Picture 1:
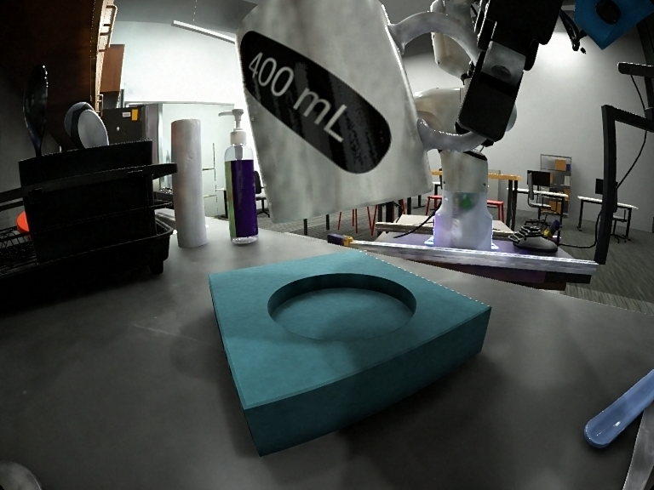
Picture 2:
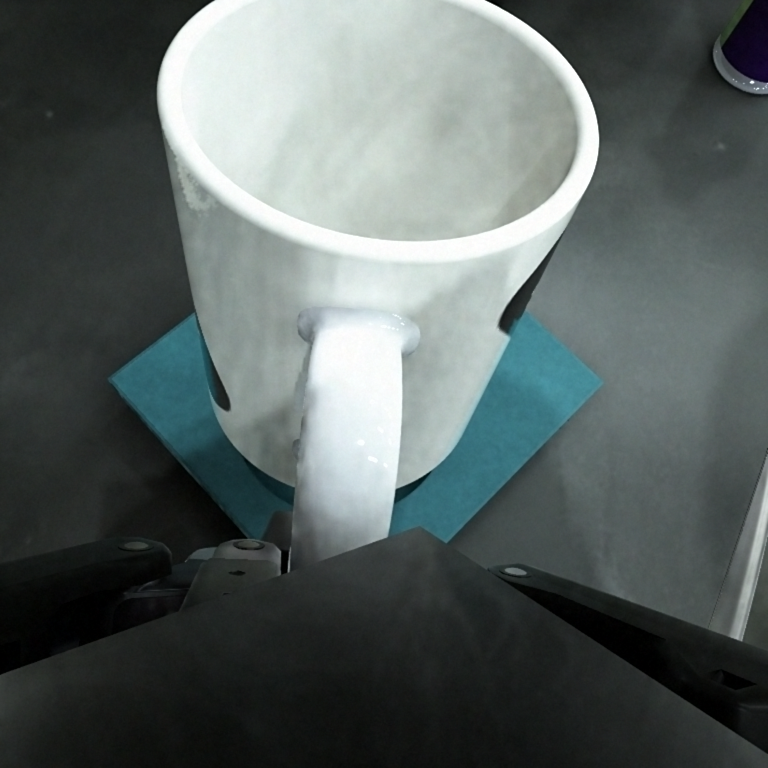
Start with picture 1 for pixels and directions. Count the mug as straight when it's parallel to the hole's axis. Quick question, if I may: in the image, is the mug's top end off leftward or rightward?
It is off 10.9° leftward.

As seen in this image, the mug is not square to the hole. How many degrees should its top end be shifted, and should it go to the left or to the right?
10.9 degrees, to the right

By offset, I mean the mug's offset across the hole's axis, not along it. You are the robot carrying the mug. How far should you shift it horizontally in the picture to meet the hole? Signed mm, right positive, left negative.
-6.5 mm

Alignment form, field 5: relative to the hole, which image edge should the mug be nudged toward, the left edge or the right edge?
Left edge

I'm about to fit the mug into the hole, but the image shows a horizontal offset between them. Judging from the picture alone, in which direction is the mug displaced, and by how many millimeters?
Right, 6.5 mm.

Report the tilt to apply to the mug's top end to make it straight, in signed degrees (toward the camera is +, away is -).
+4.9°

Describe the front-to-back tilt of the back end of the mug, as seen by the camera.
Leaning away from the camera

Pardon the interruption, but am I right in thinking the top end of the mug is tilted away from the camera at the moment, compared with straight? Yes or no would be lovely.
Yes

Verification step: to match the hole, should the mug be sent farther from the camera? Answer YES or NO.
YES
